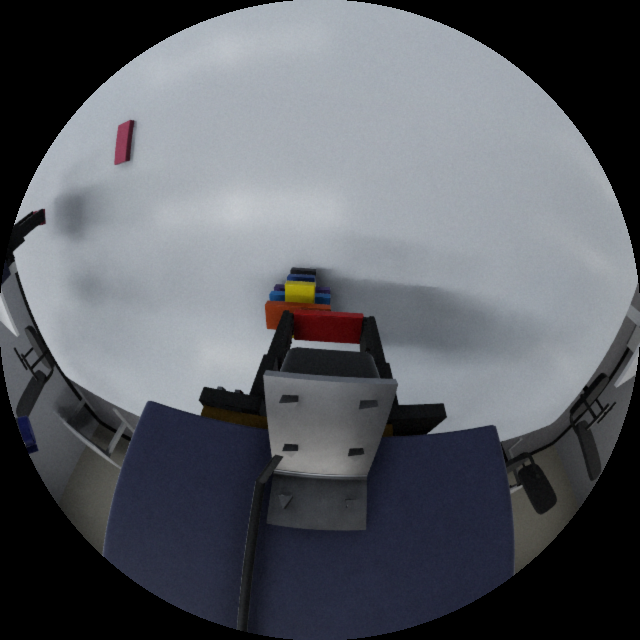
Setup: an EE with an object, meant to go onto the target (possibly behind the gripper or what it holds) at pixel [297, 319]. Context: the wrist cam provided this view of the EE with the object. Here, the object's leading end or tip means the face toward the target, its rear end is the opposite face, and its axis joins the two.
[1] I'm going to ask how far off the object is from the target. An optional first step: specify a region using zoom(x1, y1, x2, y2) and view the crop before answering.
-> zoom(220, 200, 460, 440)
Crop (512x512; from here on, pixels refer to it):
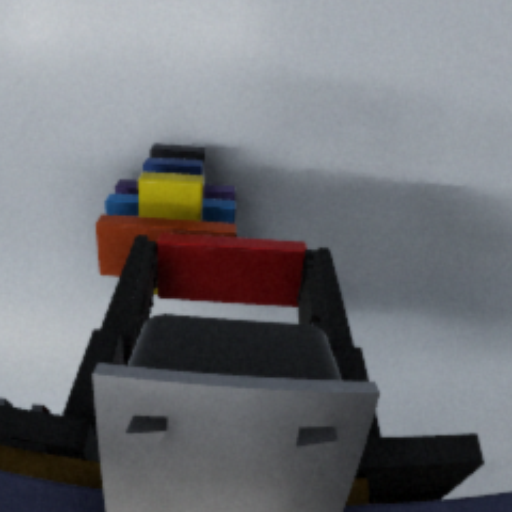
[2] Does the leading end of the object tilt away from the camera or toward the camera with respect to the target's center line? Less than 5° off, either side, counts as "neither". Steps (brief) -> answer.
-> If it were straight, the object would be seen about 33° from end-on
It's seen about 32° from end-on
Its rear end leans 33 - 32 = 1° toward the camera, so its leading end points away from the camera
Final answer: neither
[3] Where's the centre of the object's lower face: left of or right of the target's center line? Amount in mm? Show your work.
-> Leading end at (231, 264), target at (164, 255)
Gap along the axis ≈ 3.0 mm
Pushed straight on, it lands at (231, 259)
Its miss has a component of 66.9 px right
Scale that way ≈ 3.27 px/mm
Offset = 66.9 / 3.27 = 20.5 mm
Final answer: Right, 20.5 mm
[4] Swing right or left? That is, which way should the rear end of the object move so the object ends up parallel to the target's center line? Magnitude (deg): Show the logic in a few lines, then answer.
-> Leading end at (231, 264)
10 mm back along its center line: (230, 283)
If it were straight, that would be at (230, 284)
The difference has a component of 0.3 px left
At about 3.54 px/mm, that's 0.3 / 3.54 = 0.1 mm
Its rear end leans asin(0.1 / 10) = 1° that way, so its leading end points right
Final answer: Right, 1°
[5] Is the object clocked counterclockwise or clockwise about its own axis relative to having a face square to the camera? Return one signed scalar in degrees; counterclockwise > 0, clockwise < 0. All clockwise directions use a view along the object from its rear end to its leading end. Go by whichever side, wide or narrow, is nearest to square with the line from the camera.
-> -1
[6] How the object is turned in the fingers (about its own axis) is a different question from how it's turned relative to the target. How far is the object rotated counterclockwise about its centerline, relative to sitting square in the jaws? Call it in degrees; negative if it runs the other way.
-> 1
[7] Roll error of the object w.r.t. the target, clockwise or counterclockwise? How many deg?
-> Counterclockwise, 1°
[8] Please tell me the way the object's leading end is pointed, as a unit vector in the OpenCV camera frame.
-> [0.06, -0.51, 0.86]
